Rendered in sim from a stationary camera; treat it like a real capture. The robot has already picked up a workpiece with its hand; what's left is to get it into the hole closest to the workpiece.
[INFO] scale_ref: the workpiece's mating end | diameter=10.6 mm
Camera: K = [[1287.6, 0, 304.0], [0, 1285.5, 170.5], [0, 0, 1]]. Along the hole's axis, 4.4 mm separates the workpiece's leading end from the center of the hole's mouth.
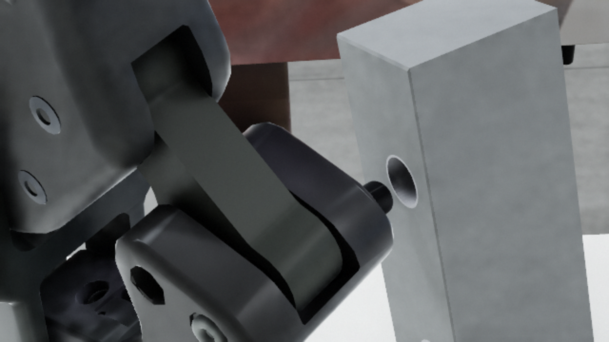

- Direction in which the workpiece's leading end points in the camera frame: [0.62, -0.40, 0.67]
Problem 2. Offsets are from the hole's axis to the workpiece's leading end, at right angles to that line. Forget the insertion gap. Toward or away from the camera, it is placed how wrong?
Too far away from the camera
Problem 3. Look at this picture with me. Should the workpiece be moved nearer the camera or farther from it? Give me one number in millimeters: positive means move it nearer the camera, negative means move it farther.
+5.8 mm
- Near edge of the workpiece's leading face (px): (391, 190)
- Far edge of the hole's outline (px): (392, 185)
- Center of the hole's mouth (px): (401, 181)
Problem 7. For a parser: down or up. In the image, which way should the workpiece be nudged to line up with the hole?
up
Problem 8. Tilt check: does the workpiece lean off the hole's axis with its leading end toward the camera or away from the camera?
Away
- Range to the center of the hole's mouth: 31.4 cm
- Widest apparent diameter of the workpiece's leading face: 36 px
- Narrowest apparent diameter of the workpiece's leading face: 25 px
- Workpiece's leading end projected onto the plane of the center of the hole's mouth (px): (394, 189)
